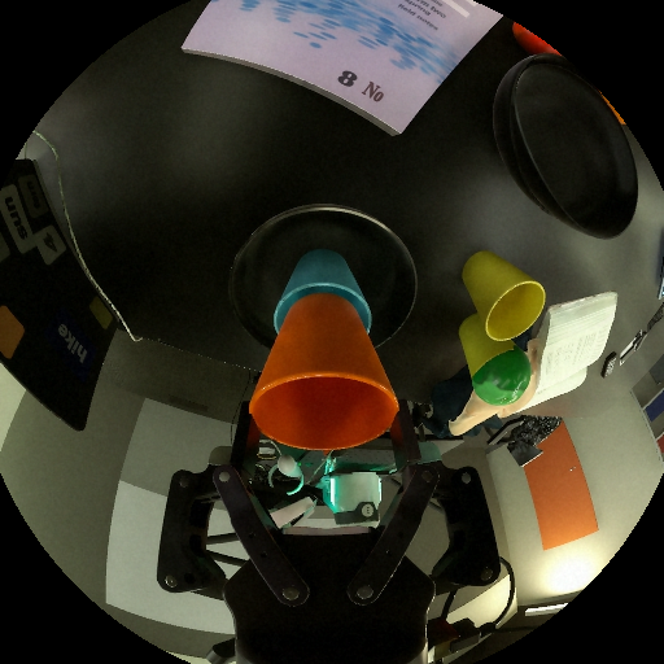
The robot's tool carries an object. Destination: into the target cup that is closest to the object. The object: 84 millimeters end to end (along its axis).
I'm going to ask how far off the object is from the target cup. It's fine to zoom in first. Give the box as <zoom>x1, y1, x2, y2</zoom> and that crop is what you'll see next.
<zoom>180, 250, 430, 500</zoom>
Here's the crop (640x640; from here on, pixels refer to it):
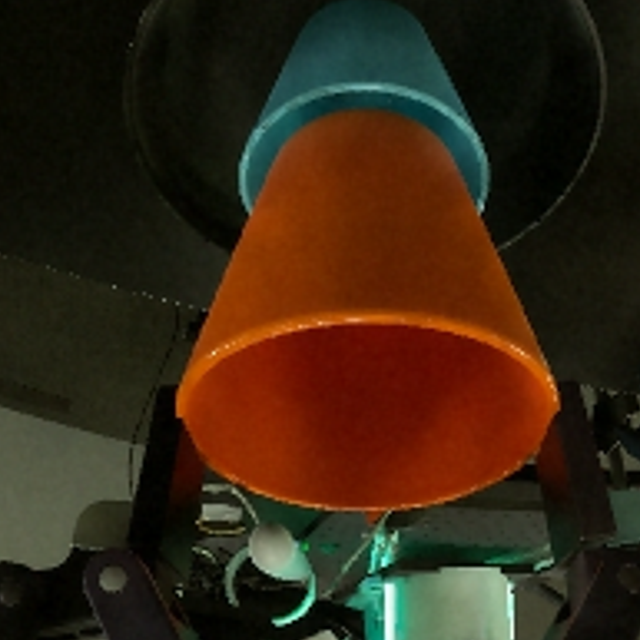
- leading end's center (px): x=364, y=185
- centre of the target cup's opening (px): x=364, y=190
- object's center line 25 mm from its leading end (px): x=364, y=243
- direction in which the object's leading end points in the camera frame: [-0.04, -0.64, 0.77]
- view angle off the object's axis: 38°
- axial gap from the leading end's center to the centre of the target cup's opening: 6 mm
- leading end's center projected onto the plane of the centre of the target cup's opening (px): x=363, y=172
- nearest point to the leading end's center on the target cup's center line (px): x=364, y=204
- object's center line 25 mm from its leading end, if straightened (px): x=364, y=247
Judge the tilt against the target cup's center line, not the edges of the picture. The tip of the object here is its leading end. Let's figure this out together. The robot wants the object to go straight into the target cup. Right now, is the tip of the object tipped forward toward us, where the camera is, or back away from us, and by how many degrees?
Back away from us, 4 degrees.
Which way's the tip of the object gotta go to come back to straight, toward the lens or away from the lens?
Toward
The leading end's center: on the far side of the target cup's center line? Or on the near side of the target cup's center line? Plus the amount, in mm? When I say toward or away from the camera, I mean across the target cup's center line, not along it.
8 mm to the near side
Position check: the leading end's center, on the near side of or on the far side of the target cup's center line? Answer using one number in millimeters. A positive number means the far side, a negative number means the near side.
-8
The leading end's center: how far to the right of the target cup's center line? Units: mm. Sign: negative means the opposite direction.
0
